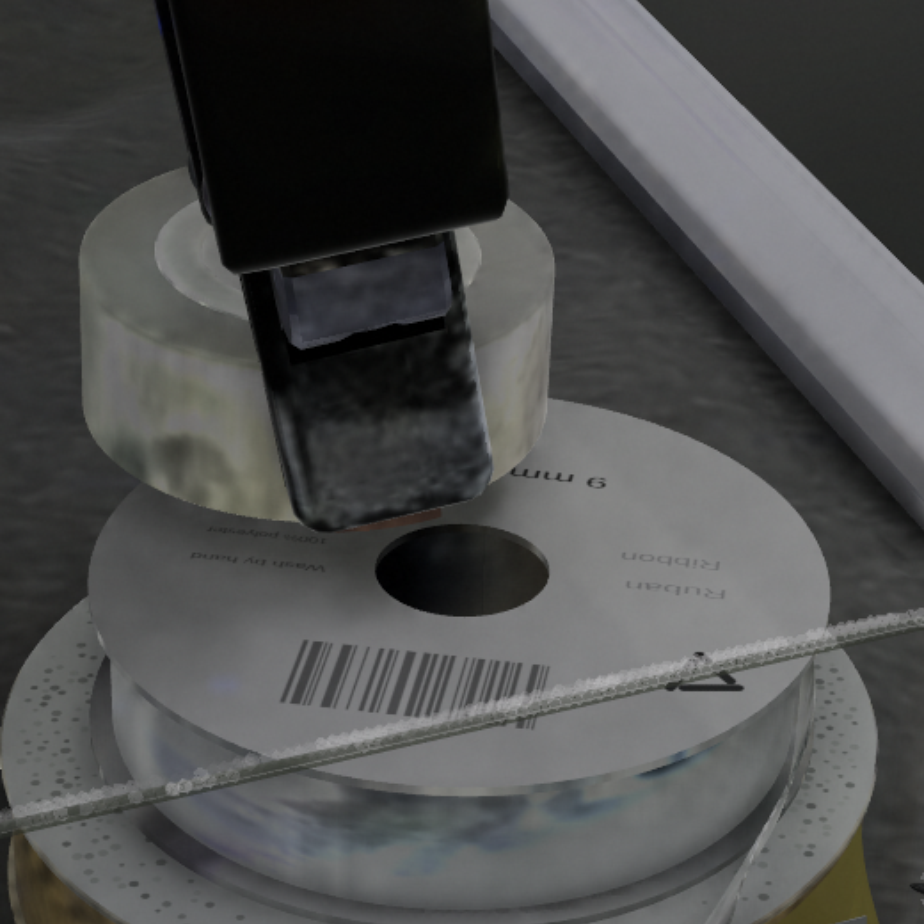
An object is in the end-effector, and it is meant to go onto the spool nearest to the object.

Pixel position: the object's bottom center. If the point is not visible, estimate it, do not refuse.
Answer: [318, 406]

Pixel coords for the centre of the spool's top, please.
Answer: [462, 568]

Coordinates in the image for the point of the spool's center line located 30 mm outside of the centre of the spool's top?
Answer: [469, 331]

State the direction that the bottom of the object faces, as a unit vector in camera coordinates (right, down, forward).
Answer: [-0.07, 0.86, 0.50]

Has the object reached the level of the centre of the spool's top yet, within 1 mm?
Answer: No

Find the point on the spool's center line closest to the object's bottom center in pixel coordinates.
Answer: [464, 498]

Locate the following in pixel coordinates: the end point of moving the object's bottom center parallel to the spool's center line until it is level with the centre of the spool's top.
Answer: [318, 474]

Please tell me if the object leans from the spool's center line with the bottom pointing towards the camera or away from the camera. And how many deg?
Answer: 0°

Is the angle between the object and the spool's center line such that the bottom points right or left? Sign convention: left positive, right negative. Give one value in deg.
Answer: +1

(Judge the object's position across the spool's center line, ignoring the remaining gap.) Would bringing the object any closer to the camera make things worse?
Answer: No

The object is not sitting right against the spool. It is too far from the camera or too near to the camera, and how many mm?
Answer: Too far from the camera, by 20 mm.
